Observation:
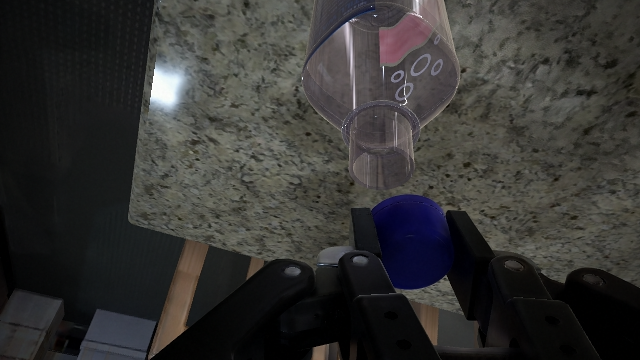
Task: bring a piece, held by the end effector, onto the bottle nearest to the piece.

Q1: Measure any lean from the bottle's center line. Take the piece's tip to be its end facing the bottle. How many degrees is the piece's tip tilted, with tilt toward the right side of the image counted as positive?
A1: -5°
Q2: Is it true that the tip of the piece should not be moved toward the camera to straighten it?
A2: No
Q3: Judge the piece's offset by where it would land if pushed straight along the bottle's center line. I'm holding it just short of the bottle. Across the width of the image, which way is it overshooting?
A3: To the right.
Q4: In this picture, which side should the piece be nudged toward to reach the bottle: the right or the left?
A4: It should be nudged toward the left.
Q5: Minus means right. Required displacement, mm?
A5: 7.8 mm
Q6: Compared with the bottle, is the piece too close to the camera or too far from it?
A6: Too far
